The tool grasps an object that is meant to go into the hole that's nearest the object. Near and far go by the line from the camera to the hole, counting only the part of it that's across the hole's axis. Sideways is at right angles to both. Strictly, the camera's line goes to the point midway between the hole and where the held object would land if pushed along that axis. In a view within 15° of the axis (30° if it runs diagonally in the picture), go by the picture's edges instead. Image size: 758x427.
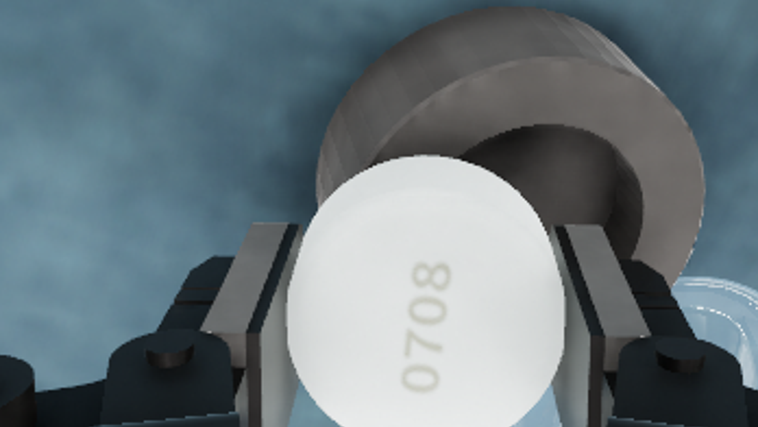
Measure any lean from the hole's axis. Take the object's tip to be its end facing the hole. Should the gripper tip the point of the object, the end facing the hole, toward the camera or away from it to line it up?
Toward the camera
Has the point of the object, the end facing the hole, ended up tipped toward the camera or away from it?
Away from it
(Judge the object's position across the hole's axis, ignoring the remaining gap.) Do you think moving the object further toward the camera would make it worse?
Yes
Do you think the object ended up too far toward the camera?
Yes
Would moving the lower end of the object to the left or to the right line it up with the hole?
Right
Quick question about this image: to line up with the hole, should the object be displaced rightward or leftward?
It should be displaced rightward.
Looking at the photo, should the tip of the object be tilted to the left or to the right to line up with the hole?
To the left.
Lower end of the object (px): (426, 275)
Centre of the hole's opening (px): (528, 234)
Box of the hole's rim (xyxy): [407, 125, 643, 335]
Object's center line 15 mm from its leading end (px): (425, 322)
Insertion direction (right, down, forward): [-0.23, -0.39, 0.89]
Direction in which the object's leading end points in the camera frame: [0.01, -0.19, 0.98]
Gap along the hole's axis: 6.4 mm
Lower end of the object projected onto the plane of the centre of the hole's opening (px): (415, 249)
